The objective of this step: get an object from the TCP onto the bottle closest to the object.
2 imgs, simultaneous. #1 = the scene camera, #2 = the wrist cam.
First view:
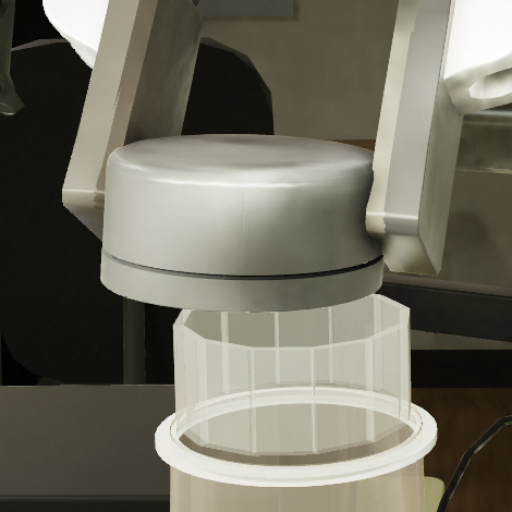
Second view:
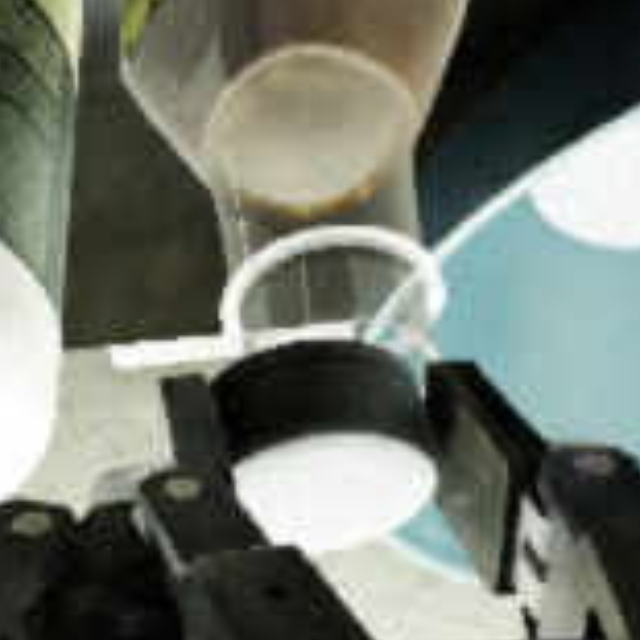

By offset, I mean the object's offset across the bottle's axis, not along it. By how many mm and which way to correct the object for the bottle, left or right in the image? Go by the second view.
7 mm right
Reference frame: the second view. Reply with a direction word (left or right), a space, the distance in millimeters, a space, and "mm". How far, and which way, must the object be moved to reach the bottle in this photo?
right 7 mm
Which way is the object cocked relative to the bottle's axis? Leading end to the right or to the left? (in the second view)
Left
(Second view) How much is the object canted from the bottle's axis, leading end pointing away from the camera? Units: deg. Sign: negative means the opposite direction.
1.3
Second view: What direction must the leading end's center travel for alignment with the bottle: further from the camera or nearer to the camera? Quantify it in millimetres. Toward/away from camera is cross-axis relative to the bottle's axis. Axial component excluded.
Nearer, 1 mm
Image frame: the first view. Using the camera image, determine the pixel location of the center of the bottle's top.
(292, 315)
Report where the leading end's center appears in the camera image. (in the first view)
(242, 282)
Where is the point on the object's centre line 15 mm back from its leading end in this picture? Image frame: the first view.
(247, 175)
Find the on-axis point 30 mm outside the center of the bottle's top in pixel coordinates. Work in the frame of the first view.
(287, 101)
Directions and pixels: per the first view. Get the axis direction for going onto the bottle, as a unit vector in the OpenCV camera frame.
[0.02, 0.99, 0.15]
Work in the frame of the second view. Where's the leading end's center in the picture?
(303, 410)
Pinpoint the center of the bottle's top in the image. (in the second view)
(340, 380)
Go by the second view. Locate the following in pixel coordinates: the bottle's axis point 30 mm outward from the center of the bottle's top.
(361, 533)
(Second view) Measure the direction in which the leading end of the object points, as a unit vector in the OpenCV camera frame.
[-0.05, -0.79, 0.61]
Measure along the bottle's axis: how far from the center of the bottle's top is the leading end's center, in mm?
5 mm
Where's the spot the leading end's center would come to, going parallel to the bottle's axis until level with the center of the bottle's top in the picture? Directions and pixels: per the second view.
(300, 386)
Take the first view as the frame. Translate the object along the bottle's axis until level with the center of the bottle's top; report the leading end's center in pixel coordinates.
(243, 317)
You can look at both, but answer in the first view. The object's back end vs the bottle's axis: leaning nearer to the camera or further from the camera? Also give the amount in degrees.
Further, 0.9 degrees
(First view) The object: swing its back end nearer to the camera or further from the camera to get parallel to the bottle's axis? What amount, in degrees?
Nearer, 0.9 degrees
